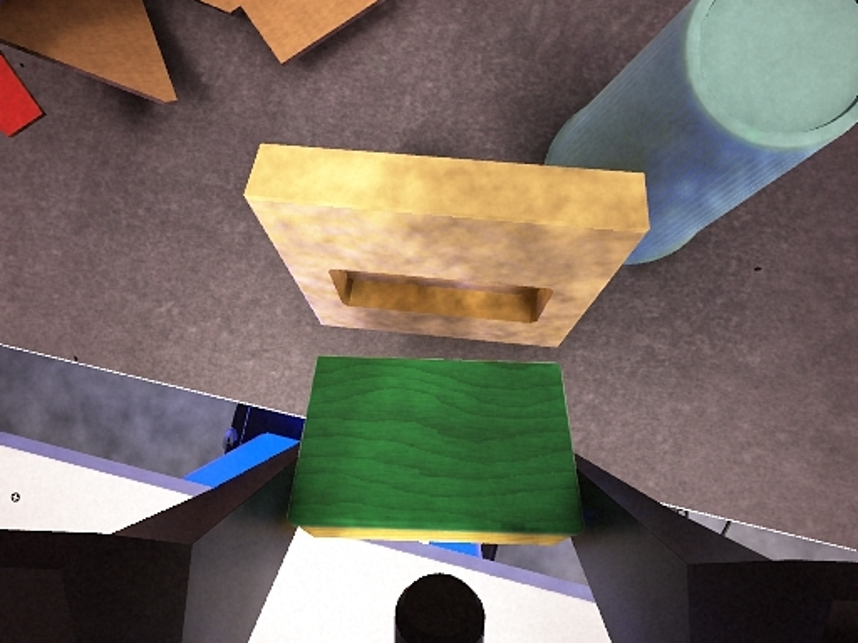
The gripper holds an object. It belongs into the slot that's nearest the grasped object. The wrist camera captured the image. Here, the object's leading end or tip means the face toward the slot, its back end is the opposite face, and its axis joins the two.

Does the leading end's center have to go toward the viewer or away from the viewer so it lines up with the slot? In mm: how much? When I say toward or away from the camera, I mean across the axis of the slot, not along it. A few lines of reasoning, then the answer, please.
Leading end at (437, 376), slot at (439, 298)
Gap along the axis ≈ 29.6 mm
Pushed straight in, it lands at (445, 293)
Its miss has a component of 5.6 px toward the viewer
Scale that way ≈ 1.26 px/mm
Offset = 5.6 / 1.26 = 4.4 mm
Final answer: 4.4 mm away
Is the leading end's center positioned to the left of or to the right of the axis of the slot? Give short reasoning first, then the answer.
Leading end at (437, 376), slot at (439, 298)
Gap along the axis ≈ 29.6 mm
Pushed straight in, it lands at (445, 293)
Its miss has a component of 6.2 px to the right
Scale that way ≈ 2.88 px/mm
Offset = 6.2 / 2.88 = 2.2 mm
Final answer: right
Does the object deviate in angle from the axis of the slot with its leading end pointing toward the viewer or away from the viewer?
away
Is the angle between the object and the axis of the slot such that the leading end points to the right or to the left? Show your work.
Leading end at (437, 376)
30 mm back along its center line: (435, 473)
If it were straight, that would be at (427, 475)
The difference has a component of 7.5 px to the right
At about 3.49 px/mm, that's 7.5 / 3.49 = 2.1 mm
Its back end leans asin(2.1 / 30) = 4° that way, so its leading end points to the left
Final answer: left
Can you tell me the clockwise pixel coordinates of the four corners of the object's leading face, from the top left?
(315, 352), (561, 360), (541, 396), (331, 390)
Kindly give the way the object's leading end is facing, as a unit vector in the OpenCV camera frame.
[0.03, -0.84, 0.54]
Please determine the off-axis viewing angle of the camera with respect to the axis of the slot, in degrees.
64
